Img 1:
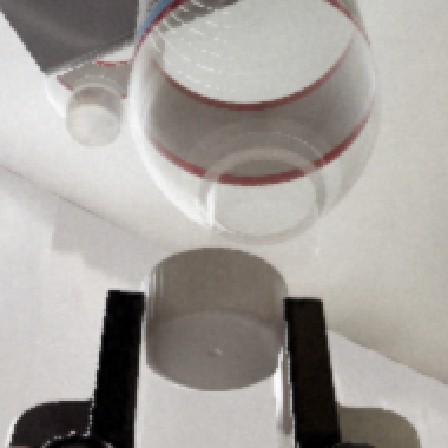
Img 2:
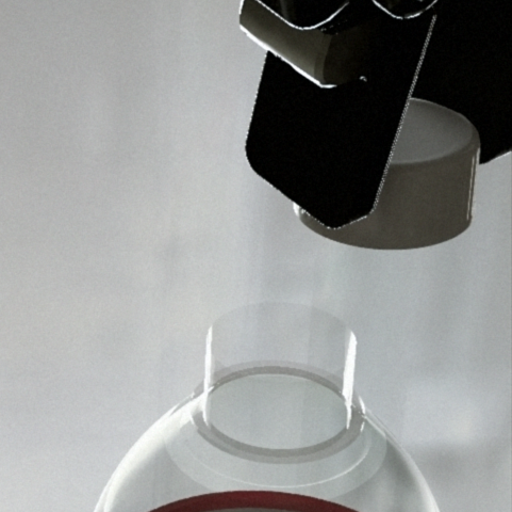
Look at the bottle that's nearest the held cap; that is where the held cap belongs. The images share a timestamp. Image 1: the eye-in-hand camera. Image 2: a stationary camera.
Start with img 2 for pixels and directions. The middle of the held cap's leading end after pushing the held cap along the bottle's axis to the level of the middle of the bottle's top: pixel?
[363, 402]
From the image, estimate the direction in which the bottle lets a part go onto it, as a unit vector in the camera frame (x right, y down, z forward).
[0.03, 0.80, 0.60]
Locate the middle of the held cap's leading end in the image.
[384, 207]
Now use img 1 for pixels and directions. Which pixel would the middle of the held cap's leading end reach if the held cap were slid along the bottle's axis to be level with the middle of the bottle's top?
[211, 171]
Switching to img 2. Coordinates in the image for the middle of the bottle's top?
[276, 405]
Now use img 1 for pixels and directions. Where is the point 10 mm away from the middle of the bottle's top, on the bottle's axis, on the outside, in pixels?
[264, 232]
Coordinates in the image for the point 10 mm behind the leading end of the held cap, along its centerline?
[214, 340]
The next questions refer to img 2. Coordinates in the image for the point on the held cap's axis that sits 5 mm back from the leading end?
[386, 177]
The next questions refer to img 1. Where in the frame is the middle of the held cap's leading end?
[214, 297]
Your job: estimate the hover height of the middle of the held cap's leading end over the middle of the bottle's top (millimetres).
36.7
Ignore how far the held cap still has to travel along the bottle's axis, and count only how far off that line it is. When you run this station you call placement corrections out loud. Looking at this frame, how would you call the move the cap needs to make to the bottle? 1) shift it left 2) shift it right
2
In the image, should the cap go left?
No
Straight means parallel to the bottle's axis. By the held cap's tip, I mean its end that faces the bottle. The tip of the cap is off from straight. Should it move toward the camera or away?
away
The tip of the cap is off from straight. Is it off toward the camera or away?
toward
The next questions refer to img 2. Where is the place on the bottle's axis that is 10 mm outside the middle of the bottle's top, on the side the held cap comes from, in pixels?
[280, 355]
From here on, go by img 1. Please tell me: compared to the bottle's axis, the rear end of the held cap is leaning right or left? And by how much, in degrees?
1° left
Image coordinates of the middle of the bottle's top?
[262, 201]
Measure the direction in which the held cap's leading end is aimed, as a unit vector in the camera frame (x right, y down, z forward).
[-0.02, -0.64, 0.77]
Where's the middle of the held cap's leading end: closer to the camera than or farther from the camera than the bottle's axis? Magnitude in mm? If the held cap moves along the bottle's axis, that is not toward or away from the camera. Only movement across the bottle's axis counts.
9.5 mm closer
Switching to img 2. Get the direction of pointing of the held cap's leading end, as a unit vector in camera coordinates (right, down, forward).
[0.04, 0.83, 0.56]
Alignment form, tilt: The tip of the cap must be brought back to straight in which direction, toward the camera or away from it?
The tip must be brought back 2° away from the camera.
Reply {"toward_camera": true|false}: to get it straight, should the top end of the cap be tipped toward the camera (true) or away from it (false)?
{"toward_camera": true}
